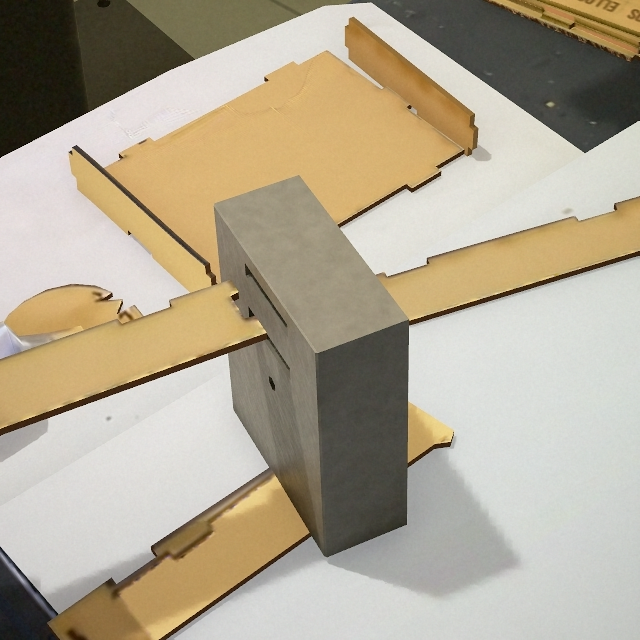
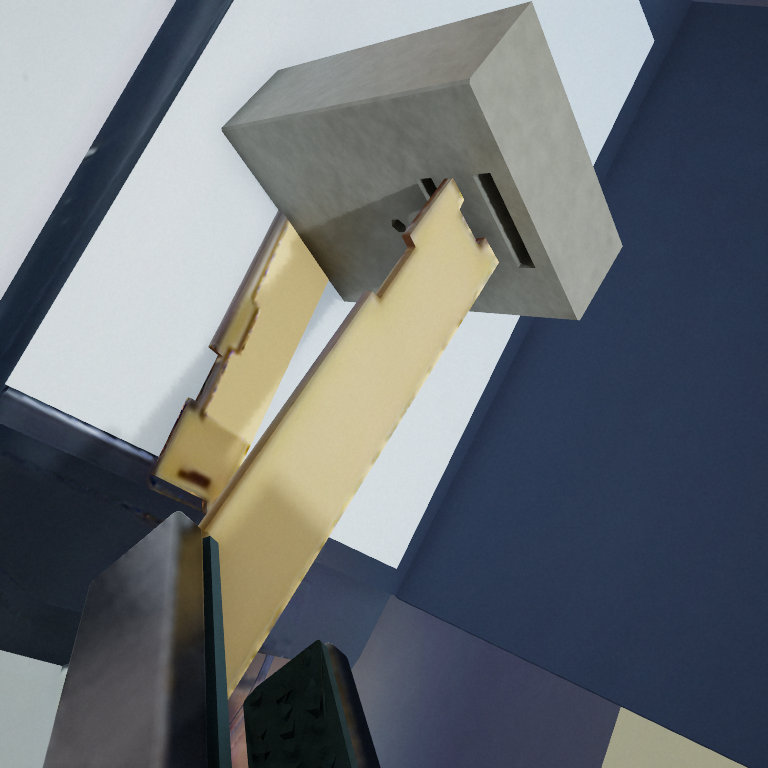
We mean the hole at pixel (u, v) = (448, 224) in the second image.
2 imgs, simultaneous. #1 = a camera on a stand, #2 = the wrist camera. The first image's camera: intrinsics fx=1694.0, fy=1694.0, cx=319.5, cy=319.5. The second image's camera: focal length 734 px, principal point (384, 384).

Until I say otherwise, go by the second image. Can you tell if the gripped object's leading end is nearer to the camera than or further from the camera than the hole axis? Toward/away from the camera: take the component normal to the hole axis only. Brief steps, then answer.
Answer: The second image: leading end at (473, 221), hole at (448, 224)
The first image: leading end at (249, 308), hole at (269, 342)
Let g be the gap along the axis, d the offset away from the second image's camera, and s the offset to the right in the second image
s ≈ 4.3 mm
In the second image it looks -3.8 mm out along the axis: 0.81 g + 0.58 d - 0.01 s = -3.8
In the first image it looks -10.8 mm across the axis (down is positive): 0.99 d + 0.16 s = -10.8
Solving: g = 3.7 mm, d = -11.6 mm
Answer: Nearer

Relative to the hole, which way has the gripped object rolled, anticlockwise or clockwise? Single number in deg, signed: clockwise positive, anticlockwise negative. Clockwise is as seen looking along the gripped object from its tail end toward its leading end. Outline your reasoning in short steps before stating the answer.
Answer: Across its leading end, its midline runs from (448, 177) to (495, 261)
Matched to the hole, that would run from (450, 177) to (494, 261)
So it's rolled about 2° anticlockwise
Answer: -2

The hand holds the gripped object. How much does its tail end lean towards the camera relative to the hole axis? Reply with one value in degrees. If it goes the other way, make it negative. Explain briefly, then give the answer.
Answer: If it were straight, the gripped object would be seen about 53° from end-on
It's seen about 52° from end-on
Its tail end leans 53 - 52 = 1° nearer to the camera, so its leading end points further from the camera
Answer: +1

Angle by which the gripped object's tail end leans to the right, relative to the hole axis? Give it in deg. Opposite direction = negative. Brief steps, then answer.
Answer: Leading end at (473, 221)
50 mm back along its center line: (359, 389)
If it were straight, that would be at (355, 387)
The difference has a component of 4.7 px to the right
At about 4.96 px/mm, that's 4.7 / 4.96 = 0.9 mm
Its tail end leans asin(0.9 / 50) = 1° that way, so its leading end points to the left
Answer: +1

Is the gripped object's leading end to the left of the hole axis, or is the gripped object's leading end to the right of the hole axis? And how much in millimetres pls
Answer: Right, 4.3 mm

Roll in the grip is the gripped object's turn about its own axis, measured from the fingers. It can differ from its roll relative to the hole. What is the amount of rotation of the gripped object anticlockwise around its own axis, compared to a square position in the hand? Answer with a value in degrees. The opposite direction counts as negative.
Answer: -11
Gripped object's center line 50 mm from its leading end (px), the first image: (80, 367)
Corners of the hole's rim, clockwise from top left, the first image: (248, 305), (289, 368), (290, 380), (249, 318)
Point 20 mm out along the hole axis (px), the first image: (203, 366)
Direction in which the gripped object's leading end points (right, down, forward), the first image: [0.90, -0.32, 0.31]
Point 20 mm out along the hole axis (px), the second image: (406, 282)
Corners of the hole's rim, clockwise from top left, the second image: (415, 179), (431, 177), (479, 266), (463, 266)
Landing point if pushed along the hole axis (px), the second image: (480, 210)
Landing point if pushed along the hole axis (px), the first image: (261, 304)
